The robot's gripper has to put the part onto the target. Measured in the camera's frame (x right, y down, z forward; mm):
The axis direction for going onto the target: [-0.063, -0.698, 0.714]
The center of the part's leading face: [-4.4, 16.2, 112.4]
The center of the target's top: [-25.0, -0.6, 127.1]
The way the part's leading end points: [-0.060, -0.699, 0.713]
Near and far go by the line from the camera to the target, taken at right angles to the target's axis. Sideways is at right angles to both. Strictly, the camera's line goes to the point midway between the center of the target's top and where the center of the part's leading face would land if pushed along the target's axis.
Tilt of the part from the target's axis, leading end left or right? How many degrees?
0 degrees

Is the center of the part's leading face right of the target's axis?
Yes

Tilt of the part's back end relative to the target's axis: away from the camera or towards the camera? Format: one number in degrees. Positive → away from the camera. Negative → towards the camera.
0
